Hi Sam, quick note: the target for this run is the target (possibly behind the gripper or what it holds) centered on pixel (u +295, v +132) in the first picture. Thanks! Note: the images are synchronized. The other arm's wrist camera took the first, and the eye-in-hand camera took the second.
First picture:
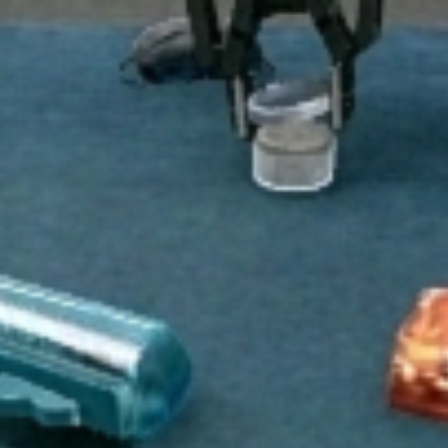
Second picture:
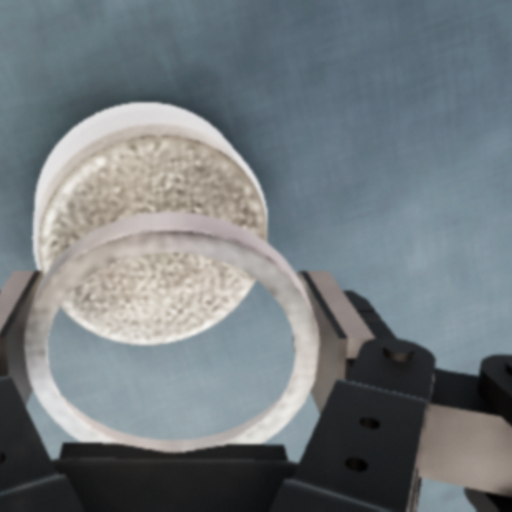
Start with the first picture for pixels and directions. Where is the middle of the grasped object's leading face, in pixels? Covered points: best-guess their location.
[291, 107]
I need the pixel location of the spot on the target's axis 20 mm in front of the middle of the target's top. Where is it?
[296, 99]
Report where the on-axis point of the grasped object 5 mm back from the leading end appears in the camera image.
[290, 99]
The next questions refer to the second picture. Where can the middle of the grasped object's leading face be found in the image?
[170, 337]
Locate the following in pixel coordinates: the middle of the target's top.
[156, 249]
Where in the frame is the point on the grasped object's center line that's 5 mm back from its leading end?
[170, 352]
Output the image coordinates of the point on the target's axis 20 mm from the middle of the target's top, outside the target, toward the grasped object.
[170, 292]
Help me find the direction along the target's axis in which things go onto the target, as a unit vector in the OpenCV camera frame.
[-0.13, -0.37, 0.92]
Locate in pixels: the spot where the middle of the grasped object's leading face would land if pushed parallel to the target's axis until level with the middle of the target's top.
[157, 295]
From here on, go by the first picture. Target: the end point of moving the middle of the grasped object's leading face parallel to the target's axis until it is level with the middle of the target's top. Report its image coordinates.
[290, 138]
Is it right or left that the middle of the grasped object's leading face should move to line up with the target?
right
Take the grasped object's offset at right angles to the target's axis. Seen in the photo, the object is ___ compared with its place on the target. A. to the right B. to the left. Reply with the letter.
B
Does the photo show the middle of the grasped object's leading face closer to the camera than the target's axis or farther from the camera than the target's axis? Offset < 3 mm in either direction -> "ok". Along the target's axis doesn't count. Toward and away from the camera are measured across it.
closer
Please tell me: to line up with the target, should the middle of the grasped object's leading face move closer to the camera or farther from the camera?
farther
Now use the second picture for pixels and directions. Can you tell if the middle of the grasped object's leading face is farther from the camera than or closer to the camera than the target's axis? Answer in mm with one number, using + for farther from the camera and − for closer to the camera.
12.3
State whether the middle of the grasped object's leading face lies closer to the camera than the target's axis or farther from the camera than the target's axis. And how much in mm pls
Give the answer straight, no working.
farther, 12.3 mm
